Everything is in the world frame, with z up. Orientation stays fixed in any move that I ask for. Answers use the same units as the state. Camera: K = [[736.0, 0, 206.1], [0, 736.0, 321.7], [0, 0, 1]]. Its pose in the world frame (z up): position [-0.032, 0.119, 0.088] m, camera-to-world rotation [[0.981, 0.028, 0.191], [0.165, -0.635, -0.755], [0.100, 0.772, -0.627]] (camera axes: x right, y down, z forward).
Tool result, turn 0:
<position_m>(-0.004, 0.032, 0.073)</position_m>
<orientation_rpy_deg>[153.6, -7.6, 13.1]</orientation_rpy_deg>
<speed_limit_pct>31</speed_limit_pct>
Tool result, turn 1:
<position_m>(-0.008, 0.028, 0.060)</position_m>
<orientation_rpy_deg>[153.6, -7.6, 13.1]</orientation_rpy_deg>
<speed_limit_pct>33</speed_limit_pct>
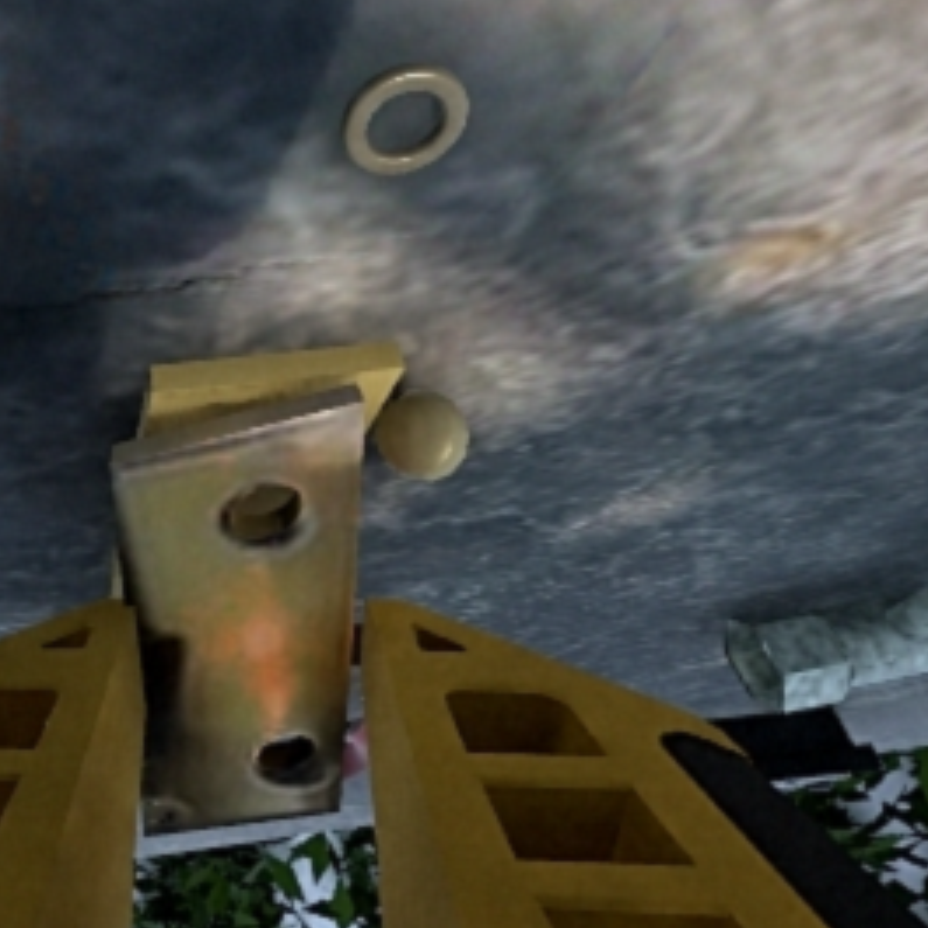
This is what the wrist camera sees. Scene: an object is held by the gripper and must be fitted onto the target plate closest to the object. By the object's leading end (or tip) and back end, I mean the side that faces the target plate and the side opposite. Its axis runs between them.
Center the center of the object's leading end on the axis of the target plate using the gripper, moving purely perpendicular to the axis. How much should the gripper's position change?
(0.000, 0.000, 0.000)

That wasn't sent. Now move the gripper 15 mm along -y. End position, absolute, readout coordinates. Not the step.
(-0.008, 0.013, 0.060)

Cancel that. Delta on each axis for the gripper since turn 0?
(-0.004, -0.004, -0.013)
